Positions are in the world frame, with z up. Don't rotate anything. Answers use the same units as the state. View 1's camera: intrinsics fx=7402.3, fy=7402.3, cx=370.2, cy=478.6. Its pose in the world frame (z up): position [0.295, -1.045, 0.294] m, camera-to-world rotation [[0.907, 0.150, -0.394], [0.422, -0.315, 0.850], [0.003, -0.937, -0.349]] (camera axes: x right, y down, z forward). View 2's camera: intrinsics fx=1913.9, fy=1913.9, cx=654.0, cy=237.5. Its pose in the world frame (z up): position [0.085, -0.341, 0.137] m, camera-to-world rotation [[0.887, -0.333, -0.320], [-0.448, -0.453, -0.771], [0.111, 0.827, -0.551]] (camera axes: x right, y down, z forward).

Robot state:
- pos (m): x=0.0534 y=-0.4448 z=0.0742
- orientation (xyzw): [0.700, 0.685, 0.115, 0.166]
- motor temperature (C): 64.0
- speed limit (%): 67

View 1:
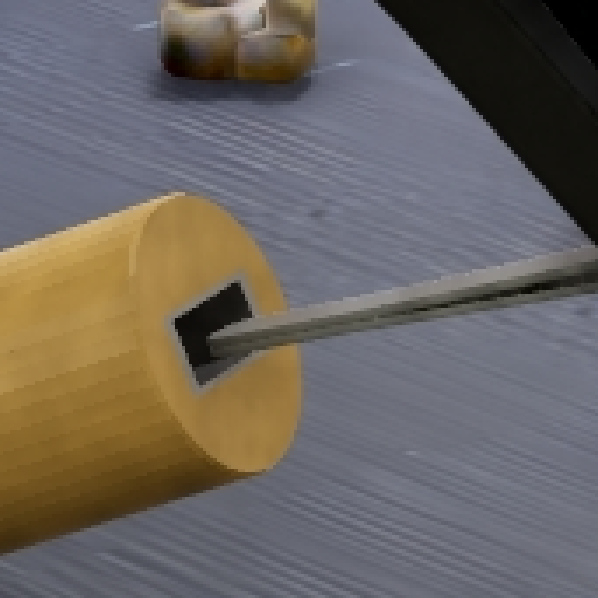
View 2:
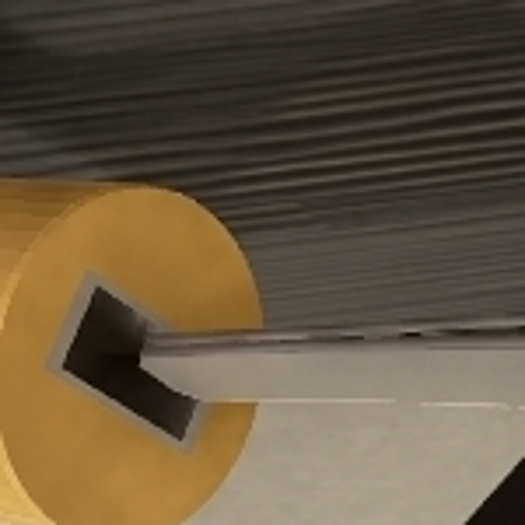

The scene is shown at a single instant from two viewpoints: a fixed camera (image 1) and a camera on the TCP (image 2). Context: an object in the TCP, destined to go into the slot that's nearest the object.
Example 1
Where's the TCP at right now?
x=0.0534 y=-0.4448 z=0.0742
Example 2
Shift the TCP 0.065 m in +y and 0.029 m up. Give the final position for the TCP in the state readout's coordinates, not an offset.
x=0.0534 y=-0.3798 z=0.1032
